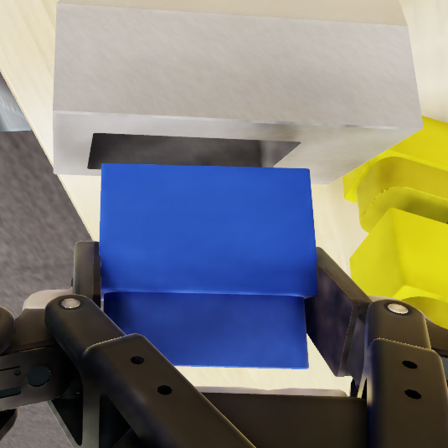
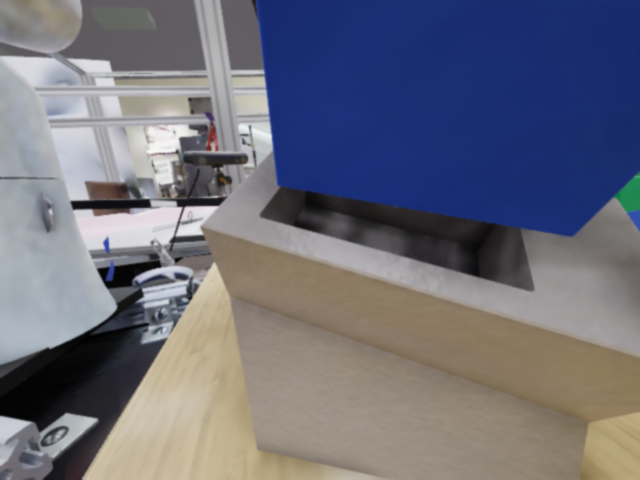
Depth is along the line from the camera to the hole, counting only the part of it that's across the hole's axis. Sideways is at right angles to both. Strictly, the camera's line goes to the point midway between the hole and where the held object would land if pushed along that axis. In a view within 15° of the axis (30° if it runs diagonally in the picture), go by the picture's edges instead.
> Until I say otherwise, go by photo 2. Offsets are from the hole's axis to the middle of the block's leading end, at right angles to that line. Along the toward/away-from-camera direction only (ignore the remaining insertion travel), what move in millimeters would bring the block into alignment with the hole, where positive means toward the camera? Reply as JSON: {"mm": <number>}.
{"mm": 3.3}
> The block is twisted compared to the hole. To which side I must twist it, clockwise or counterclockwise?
Clockwise
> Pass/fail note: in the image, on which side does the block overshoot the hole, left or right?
Right
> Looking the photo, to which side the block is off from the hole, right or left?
Right
